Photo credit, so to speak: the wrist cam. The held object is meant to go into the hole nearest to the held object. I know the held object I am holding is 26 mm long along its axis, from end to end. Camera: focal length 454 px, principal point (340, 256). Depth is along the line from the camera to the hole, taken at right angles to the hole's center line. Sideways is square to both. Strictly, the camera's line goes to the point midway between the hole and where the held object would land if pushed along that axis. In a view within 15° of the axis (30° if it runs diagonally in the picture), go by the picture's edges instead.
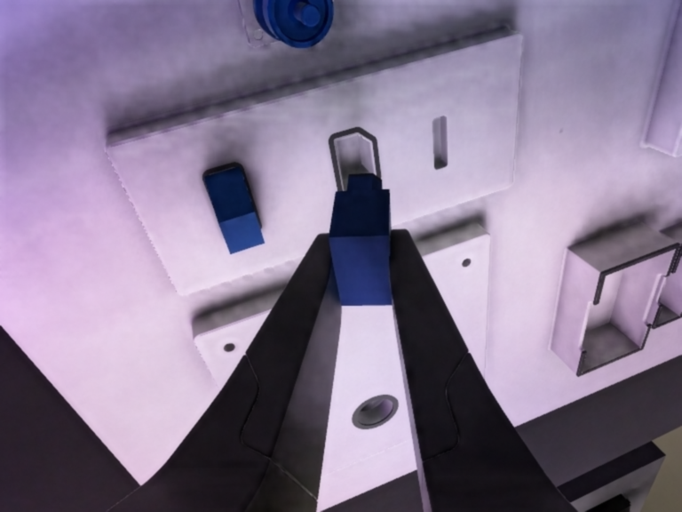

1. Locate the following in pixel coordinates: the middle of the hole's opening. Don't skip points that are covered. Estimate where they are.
(357, 166)
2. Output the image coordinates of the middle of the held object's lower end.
(367, 201)
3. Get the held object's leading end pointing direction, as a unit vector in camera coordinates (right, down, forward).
[0.08, -0.69, 0.72]
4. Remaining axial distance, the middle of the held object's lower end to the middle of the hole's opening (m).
0.0199 m
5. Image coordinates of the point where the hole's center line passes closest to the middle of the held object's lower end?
(383, 195)
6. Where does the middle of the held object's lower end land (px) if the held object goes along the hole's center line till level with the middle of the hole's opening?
(342, 171)
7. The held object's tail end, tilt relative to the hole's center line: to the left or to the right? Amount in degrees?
left, 24°
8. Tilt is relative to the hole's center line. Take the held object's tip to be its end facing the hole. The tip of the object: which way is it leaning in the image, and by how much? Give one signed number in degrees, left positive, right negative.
-24°
